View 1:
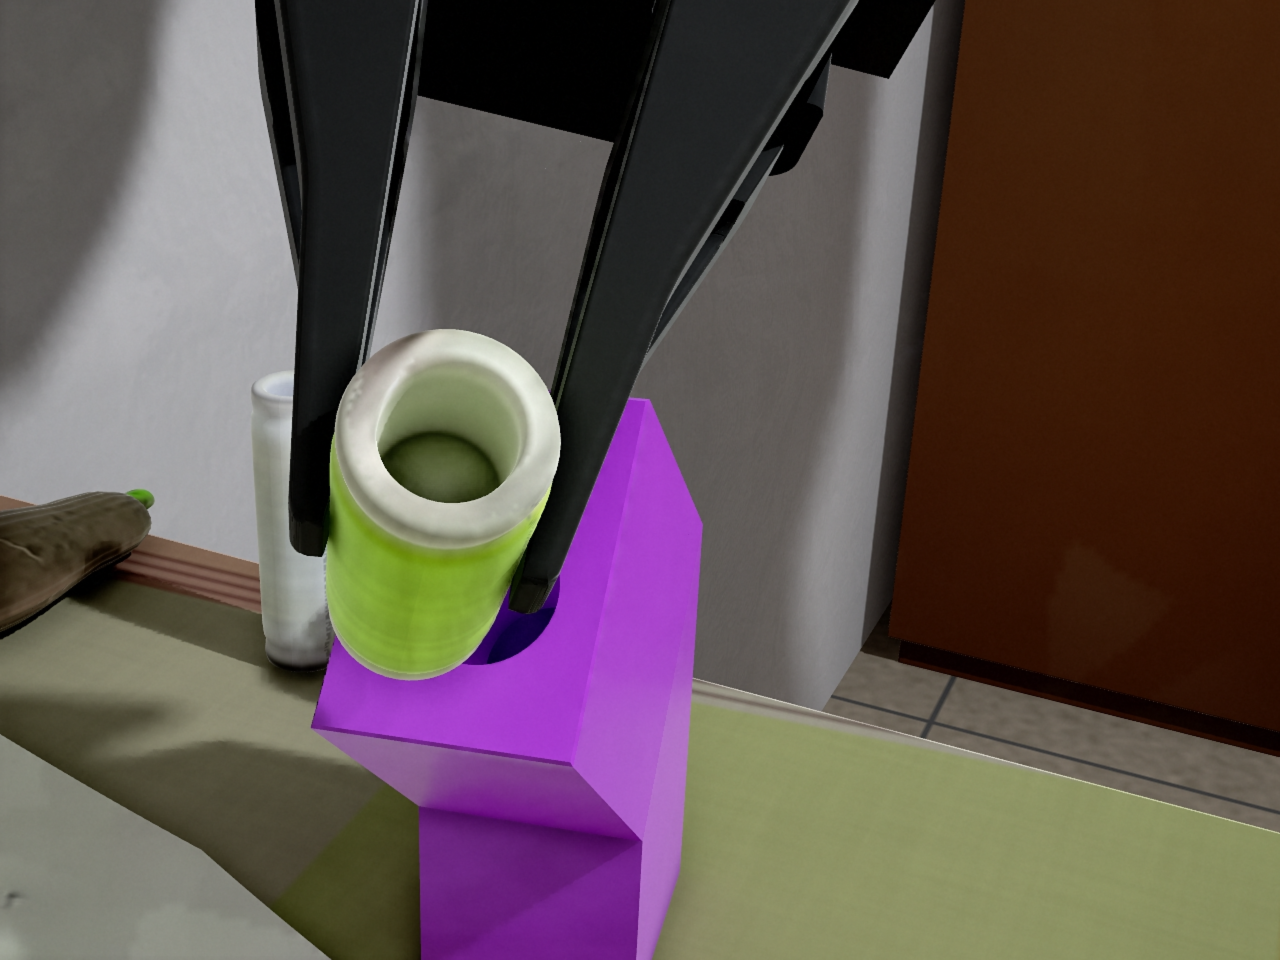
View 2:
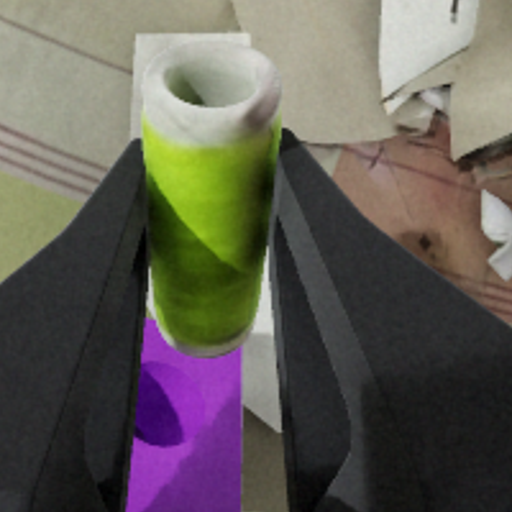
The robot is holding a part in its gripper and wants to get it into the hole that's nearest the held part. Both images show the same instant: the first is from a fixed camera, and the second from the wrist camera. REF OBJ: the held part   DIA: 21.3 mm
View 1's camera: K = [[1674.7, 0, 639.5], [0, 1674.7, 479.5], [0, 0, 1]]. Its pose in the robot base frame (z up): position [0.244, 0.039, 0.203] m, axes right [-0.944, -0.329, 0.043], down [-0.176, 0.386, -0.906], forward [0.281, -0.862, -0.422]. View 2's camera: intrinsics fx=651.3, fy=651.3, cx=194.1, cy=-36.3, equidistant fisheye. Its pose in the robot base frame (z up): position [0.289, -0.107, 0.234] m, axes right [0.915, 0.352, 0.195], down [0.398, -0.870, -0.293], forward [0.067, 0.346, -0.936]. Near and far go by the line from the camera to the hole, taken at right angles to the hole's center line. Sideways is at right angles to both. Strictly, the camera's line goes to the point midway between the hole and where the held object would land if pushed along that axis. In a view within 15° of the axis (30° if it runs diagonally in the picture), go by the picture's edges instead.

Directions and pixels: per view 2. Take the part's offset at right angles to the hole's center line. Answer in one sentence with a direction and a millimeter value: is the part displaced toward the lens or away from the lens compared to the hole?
It is displaced 9 mm away from the lens.
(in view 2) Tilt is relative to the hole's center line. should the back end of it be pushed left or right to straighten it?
right
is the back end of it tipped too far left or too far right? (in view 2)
left
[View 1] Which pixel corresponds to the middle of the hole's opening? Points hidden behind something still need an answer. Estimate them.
(484, 590)
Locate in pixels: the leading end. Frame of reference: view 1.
(410, 603)
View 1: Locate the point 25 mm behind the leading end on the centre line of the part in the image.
(422, 549)
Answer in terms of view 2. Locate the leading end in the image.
(205, 319)
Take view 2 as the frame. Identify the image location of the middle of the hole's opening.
(159, 403)
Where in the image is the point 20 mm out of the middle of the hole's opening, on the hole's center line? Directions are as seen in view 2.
(193, 371)
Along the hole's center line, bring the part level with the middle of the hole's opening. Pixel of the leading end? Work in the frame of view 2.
(164, 364)
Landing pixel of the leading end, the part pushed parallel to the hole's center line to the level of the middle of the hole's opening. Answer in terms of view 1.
(465, 661)
